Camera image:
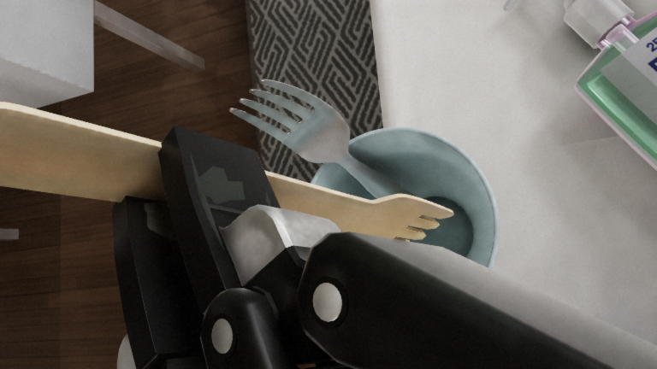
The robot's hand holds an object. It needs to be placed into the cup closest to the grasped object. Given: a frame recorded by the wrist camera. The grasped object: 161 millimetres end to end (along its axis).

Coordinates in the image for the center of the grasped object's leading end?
(430, 231)
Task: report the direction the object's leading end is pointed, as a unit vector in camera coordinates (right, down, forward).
[0.63, 0.17, 0.76]
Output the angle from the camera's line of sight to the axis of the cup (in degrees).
14°
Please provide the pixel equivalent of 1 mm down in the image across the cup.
2.3
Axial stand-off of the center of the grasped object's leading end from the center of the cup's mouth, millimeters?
Unclear when looking along the axis: about 0 to 21 mm. A look from the side would help.
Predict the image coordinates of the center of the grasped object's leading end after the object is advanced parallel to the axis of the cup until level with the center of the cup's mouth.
(431, 231)
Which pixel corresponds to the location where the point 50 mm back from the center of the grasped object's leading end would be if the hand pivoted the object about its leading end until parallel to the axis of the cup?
(404, 226)
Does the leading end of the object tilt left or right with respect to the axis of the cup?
Right
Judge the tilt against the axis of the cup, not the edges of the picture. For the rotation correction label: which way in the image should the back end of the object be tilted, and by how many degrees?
Right, 18°
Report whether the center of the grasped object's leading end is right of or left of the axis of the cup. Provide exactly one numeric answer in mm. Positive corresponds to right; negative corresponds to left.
17.5
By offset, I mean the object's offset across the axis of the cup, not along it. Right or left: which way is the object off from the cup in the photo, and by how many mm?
Right, 17.5 mm
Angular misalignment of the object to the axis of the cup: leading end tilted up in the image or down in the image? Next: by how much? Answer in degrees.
Down, 4°
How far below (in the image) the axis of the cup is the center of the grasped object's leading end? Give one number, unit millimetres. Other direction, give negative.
2.7
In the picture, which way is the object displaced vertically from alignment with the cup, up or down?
Down
